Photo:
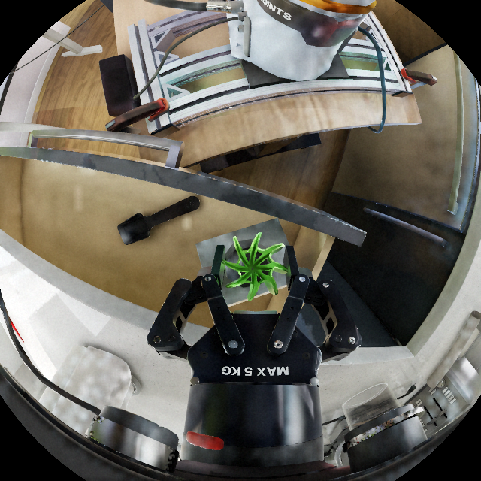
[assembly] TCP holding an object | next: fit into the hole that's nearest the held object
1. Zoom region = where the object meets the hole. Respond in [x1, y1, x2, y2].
[200, 220, 320, 340]
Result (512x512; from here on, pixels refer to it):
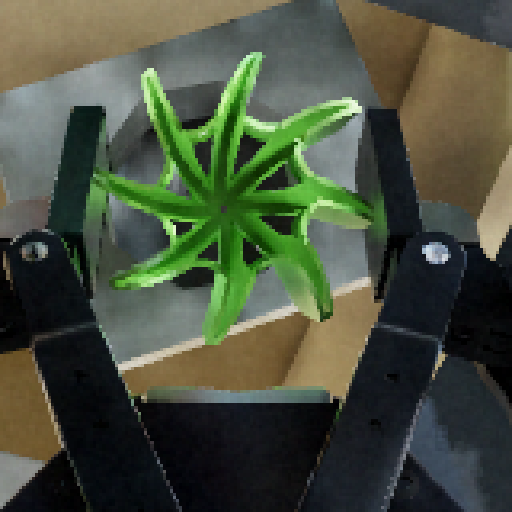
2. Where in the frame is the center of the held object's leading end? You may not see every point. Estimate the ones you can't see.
[224, 209]
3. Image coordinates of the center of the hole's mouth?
[203, 181]
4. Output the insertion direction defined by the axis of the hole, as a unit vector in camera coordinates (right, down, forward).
[0.02, 0.35, 0.94]
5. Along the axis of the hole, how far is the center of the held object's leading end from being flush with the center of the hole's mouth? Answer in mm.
Unclear when looking along the axis: about 0 to 19 mm. A look from the side would help.
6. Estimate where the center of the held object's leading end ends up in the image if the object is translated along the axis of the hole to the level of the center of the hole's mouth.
[221, 221]
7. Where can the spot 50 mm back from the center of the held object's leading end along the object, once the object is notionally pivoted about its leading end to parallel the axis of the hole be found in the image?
[233, 155]
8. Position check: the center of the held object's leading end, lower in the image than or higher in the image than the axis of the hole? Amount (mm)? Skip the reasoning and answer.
lower, 11.3 mm
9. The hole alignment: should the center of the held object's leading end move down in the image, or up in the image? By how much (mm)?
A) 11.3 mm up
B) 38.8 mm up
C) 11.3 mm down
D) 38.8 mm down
A
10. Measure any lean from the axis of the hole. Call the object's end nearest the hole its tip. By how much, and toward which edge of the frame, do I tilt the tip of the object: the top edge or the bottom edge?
9° toward the bottom edge
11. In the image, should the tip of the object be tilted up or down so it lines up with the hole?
down
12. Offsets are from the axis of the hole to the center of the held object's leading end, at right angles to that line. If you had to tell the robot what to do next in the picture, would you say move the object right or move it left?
I'd say move it left.
